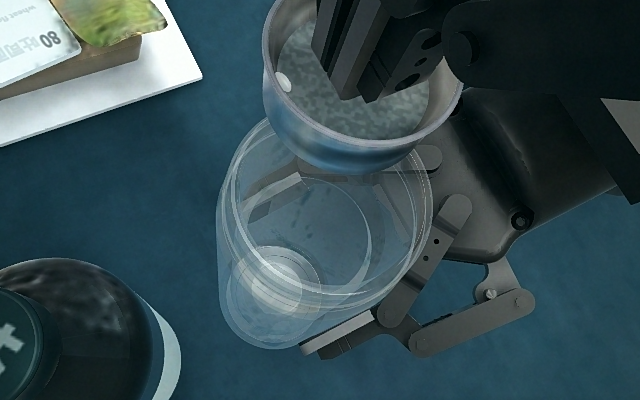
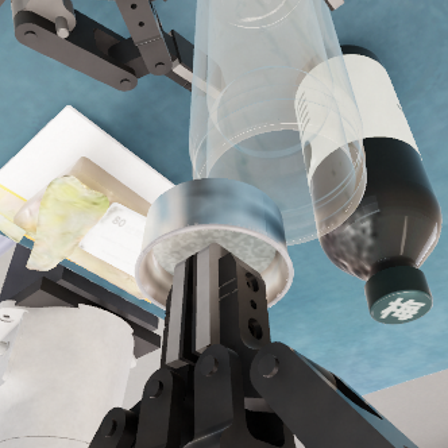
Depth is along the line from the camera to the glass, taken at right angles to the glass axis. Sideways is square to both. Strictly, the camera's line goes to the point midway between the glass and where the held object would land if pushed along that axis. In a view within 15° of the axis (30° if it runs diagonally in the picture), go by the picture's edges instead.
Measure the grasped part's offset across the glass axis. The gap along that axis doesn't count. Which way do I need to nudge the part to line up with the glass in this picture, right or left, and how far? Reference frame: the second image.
Right, 24 mm

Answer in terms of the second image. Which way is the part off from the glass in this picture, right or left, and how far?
Left, 24 mm

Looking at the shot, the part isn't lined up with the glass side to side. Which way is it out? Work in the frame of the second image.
Left

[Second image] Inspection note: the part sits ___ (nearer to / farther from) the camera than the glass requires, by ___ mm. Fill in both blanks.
Farther from, 2 mm

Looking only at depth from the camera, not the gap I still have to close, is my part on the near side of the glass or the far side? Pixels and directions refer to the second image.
It's on the far side.

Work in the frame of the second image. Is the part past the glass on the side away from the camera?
Yes
